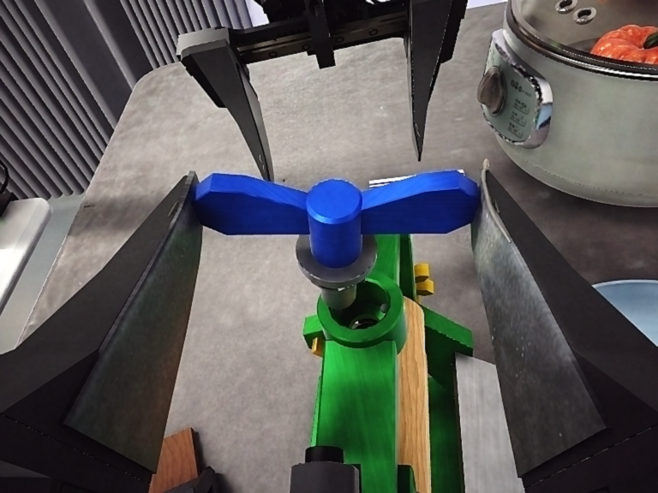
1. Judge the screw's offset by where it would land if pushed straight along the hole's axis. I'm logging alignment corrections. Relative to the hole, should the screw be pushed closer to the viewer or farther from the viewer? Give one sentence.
It should be pushed closer to the viewer.
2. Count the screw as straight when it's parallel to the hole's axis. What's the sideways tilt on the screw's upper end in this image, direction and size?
Right, 7°
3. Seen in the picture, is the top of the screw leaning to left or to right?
right
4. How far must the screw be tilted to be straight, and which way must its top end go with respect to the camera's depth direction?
9 degrees, top end away from the camera
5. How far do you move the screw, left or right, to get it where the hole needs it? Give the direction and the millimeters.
6 mm right
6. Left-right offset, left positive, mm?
6 mm
